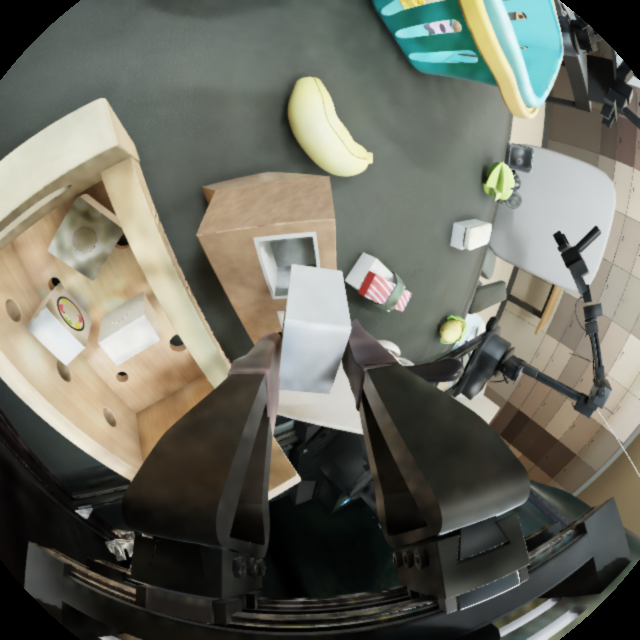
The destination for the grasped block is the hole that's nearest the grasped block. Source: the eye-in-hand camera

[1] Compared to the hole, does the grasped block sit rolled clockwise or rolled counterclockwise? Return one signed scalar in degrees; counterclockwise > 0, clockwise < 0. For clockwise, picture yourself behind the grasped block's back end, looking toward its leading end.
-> -14
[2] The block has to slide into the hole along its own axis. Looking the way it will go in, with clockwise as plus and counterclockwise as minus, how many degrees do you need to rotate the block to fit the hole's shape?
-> -14°
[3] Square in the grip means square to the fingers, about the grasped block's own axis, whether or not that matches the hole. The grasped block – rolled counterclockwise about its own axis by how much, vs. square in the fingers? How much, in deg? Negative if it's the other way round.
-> -10
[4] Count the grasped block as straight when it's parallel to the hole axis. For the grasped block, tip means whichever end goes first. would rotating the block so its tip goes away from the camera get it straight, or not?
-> no
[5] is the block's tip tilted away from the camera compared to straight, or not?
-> yes
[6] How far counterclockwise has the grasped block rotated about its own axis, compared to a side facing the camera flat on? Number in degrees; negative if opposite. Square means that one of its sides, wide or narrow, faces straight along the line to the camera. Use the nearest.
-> -8
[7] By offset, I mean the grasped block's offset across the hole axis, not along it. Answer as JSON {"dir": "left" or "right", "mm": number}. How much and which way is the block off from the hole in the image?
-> {"dir": "right", "mm": 9}
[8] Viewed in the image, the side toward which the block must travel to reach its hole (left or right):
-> Left
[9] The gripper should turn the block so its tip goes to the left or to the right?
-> So the tip goes to the left.
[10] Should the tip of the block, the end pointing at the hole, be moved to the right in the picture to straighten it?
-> No
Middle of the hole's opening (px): (291, 269)
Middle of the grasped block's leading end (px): (310, 301)
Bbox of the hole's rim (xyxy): [257, 236, 319, 296]
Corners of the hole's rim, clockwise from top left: (257, 241), (313, 236), (319, 293), (274, 296)
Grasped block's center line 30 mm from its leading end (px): (309, 349)
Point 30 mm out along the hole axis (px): (289, 321)
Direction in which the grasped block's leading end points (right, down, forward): [-0.02, -0.65, 0.76]
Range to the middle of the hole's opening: 13.8 cm
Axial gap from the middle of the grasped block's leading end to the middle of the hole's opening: 19 mm
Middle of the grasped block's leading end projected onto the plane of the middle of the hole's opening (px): (309, 269)
